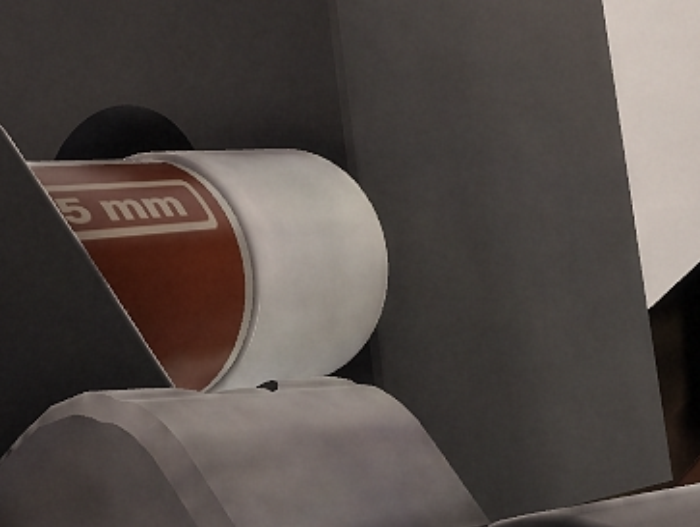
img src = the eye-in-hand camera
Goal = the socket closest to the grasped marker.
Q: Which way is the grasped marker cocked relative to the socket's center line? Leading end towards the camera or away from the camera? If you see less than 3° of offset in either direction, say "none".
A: none
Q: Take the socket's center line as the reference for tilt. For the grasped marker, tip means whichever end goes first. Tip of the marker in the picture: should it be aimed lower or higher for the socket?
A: lower
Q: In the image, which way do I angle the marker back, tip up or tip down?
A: Tip down
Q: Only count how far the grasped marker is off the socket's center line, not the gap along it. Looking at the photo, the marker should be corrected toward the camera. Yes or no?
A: No
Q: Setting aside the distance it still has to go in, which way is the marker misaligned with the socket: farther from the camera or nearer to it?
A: Nearer
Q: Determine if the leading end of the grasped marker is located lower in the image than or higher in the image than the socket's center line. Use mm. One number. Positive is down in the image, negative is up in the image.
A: 3.7
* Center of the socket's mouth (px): (122, 216)
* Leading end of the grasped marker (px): (290, 264)
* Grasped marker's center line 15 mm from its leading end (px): (171, 279)
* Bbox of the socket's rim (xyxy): [41, 104, 209, 327]
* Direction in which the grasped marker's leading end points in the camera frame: [0.56, -0.02, 0.82]
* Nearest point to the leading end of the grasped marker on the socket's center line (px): (104, 215)
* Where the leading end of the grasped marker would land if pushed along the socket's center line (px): (307, 264)
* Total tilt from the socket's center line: 4°
